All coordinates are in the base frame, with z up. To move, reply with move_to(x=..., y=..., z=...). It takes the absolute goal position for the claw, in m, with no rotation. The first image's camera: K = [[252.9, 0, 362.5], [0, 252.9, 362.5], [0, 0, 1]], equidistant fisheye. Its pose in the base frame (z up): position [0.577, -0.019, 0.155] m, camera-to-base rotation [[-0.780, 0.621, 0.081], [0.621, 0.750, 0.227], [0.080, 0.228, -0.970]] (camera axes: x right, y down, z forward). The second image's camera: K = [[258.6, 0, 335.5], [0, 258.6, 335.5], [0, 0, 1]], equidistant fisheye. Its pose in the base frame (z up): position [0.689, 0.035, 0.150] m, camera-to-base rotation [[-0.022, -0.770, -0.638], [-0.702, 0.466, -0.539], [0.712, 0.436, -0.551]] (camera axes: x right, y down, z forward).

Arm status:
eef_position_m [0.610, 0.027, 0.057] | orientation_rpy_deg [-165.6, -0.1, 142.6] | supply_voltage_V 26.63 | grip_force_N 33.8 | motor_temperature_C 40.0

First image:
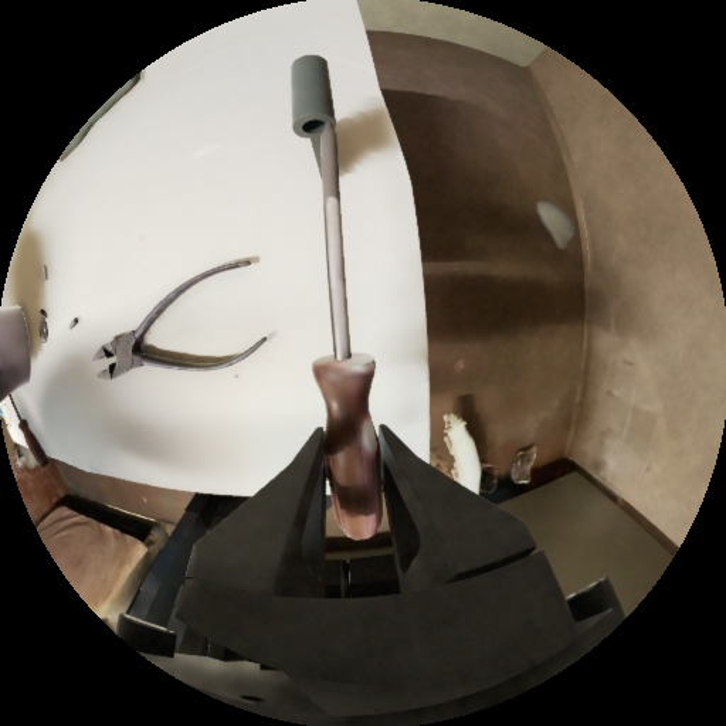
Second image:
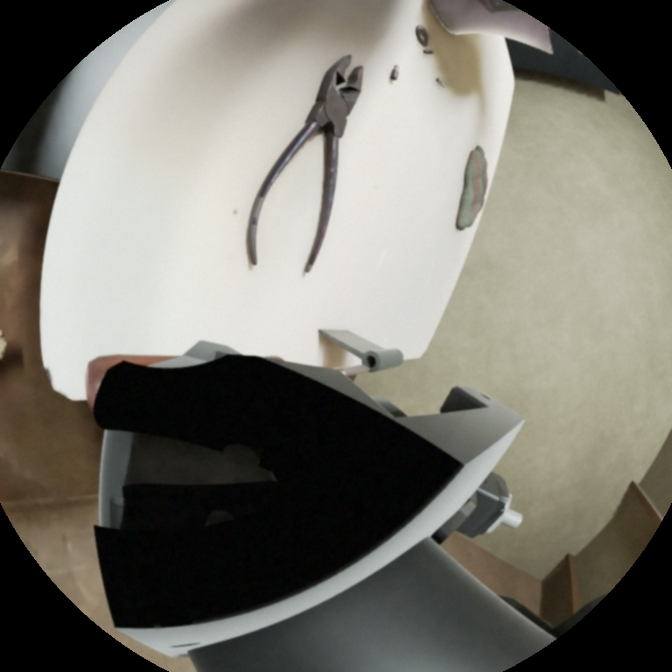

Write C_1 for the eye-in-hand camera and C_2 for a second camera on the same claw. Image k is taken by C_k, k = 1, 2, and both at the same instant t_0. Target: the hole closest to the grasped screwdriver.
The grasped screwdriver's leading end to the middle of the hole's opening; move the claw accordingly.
move_to(x=0.615, y=0.024, z=0.055)

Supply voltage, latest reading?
26.63 V
